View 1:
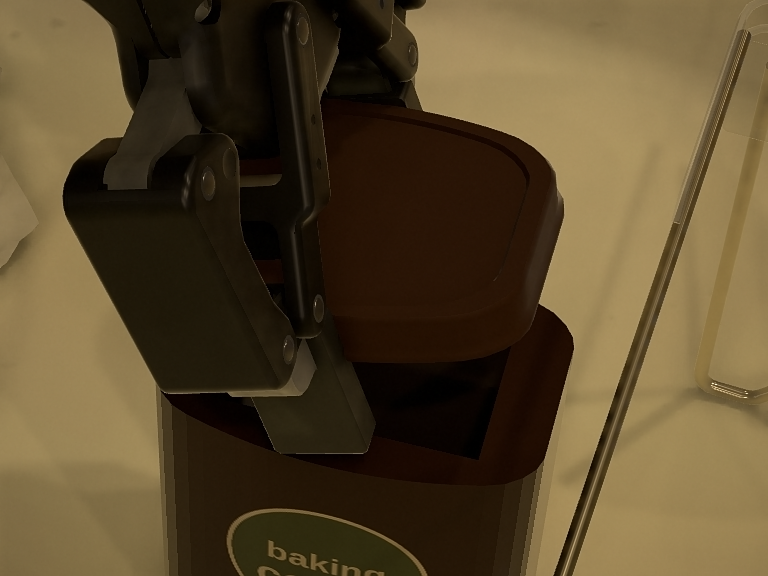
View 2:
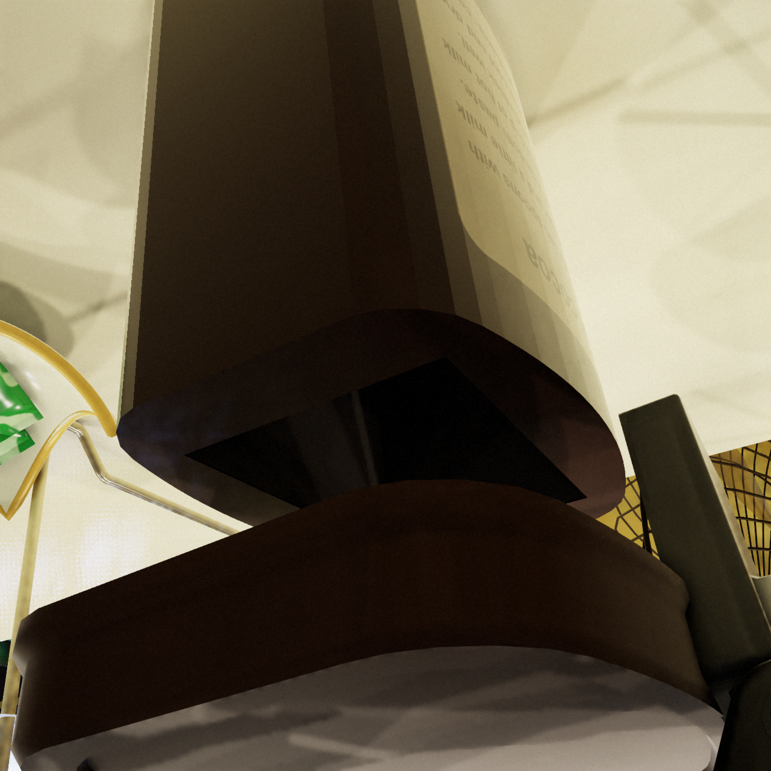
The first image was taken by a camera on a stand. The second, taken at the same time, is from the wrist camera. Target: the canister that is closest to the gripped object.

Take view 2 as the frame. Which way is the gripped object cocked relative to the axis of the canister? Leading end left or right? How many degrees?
0°
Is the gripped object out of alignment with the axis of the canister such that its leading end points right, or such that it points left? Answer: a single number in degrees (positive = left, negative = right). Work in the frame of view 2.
0
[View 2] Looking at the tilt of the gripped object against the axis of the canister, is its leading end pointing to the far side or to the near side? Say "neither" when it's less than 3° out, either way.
Far side
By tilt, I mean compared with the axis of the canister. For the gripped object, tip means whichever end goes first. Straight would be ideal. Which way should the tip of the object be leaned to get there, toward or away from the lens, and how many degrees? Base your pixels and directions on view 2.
Toward the lens, 8°
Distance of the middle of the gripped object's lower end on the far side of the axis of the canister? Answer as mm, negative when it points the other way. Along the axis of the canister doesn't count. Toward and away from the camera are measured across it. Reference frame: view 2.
-10.9
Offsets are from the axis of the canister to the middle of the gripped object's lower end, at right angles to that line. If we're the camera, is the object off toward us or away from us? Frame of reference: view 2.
toward us
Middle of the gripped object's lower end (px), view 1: (333,242)
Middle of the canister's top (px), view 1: (366,357)
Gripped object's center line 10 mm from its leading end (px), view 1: (329,210)
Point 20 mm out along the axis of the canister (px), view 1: (369,303)
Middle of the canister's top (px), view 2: (412,479)
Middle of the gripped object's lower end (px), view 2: (436,677)
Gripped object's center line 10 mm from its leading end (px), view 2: (446,760)
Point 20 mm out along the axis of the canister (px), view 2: (428,599)
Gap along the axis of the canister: 32.9 mm
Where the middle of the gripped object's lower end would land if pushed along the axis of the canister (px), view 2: (407,452)
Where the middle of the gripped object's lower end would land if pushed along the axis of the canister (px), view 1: (329,334)
